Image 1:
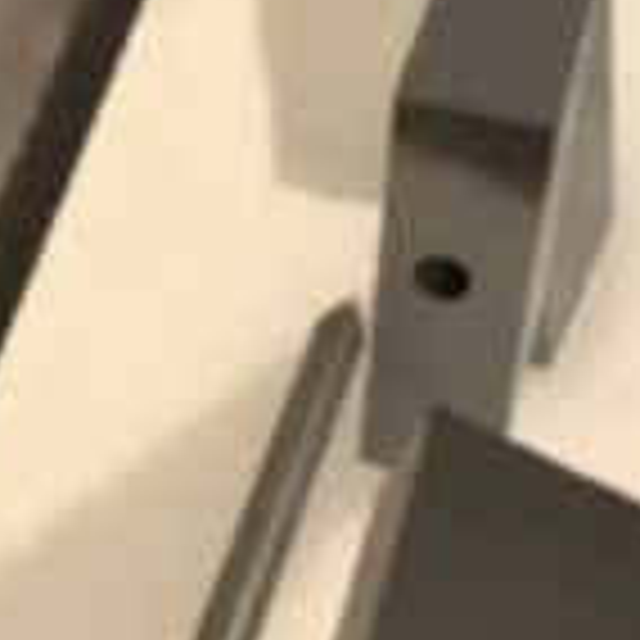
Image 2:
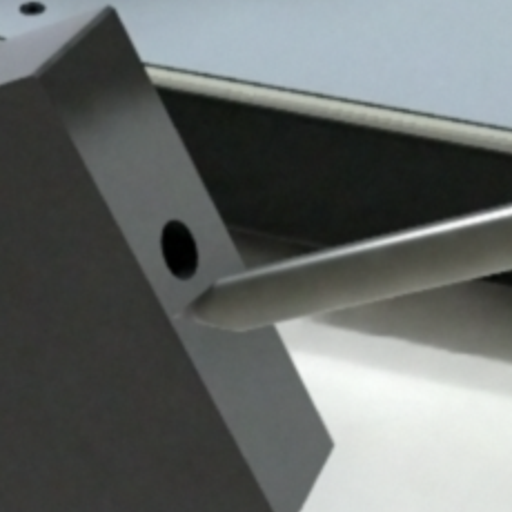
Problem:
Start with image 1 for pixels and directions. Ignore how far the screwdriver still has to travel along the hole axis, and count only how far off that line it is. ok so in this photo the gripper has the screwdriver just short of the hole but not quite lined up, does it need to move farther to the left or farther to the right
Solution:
farther to the right

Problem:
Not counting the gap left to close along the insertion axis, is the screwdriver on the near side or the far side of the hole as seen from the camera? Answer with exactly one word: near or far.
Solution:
far

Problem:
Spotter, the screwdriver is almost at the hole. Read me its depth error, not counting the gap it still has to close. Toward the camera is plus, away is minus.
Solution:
-4 mm
